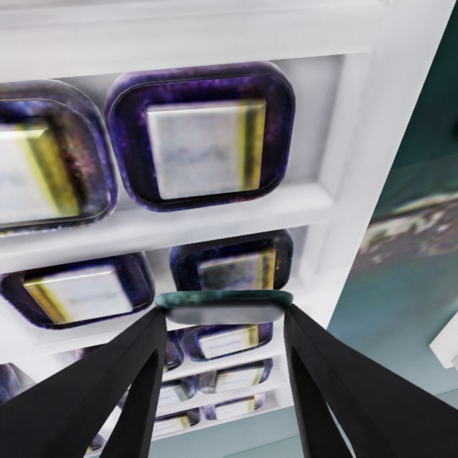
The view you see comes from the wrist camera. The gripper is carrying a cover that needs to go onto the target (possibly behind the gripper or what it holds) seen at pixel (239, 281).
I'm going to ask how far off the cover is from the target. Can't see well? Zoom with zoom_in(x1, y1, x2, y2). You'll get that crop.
zoom_in(90, 170, 330, 410)
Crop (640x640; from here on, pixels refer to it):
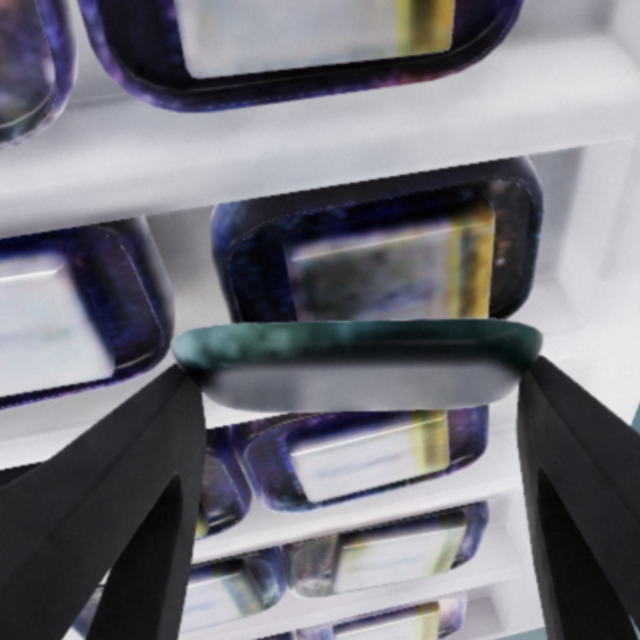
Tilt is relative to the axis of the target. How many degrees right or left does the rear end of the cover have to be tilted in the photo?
13° right.
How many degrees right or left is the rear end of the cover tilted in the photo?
13° left.
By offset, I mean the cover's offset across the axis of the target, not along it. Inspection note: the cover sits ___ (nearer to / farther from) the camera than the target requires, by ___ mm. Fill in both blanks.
Nearer to, 2.1 mm
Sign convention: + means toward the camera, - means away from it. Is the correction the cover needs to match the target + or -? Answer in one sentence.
The correction is -.
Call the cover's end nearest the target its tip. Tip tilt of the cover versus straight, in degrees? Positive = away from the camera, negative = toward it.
-18°
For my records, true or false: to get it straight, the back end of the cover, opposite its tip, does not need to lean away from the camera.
True
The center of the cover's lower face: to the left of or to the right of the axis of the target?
left
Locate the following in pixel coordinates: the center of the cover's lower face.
(359, 359)
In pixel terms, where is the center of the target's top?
(397, 298)
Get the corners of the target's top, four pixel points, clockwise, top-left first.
(286, 260), (500, 217), (490, 329), (307, 369)
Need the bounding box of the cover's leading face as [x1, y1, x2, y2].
[152, 315, 558, 392]
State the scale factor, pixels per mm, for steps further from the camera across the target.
4.0
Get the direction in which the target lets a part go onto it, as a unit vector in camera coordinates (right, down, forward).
[-0.21, -0.68, 0.70]
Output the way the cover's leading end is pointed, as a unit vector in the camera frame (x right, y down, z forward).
[-0.02, -0.89, 0.45]
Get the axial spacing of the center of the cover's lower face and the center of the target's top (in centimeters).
0.94
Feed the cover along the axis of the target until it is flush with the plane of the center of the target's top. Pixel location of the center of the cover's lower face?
(345, 303)
